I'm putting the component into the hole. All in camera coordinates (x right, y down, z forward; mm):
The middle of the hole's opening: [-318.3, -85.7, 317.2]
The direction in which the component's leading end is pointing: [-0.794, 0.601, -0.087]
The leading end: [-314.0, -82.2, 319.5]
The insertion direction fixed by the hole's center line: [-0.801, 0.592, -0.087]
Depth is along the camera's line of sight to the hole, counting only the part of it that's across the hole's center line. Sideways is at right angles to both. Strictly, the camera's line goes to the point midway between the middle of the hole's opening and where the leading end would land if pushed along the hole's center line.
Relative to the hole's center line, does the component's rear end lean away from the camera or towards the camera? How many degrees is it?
0°
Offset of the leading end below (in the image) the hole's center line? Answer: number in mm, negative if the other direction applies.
6
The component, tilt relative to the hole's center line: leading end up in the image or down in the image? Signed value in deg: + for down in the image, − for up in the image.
1
